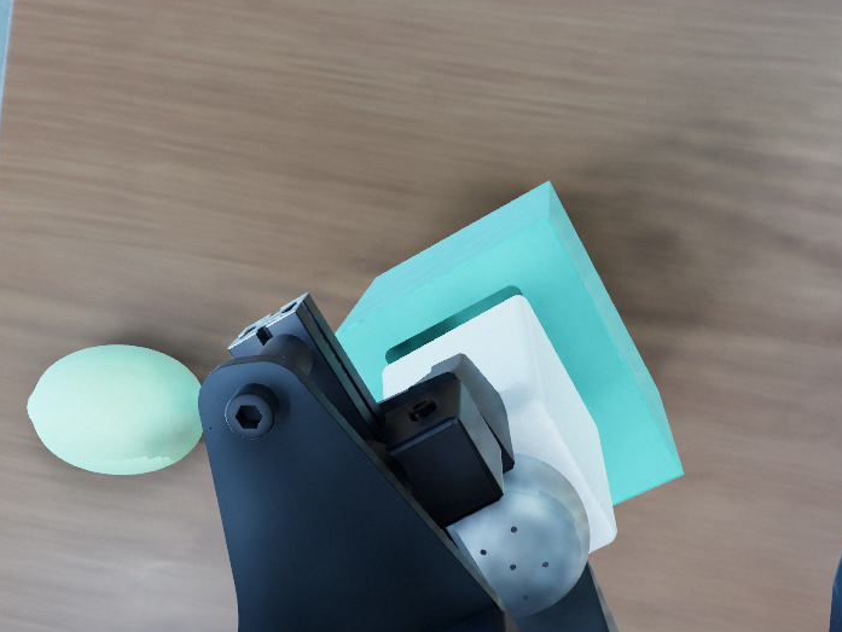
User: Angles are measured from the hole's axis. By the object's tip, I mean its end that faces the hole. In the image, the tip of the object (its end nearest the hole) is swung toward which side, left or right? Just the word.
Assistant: left

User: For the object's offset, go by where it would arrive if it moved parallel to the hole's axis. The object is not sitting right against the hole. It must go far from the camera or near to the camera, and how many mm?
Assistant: Far from the camera, by 3.2 mm.

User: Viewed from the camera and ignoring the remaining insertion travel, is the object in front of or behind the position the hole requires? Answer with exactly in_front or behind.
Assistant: in_front

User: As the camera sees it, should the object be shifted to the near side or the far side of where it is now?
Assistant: the far side

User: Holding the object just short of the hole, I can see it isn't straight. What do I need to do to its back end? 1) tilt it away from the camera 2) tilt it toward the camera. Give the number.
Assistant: 1

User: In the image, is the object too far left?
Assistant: No
